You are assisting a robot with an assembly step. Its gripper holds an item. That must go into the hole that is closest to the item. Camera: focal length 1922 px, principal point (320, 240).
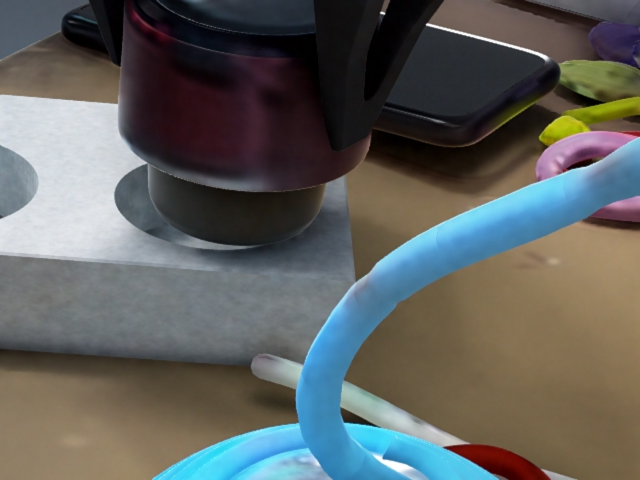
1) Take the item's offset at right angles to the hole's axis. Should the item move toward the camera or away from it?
away
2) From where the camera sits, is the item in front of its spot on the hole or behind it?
in front
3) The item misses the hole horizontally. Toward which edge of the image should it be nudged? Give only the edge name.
left
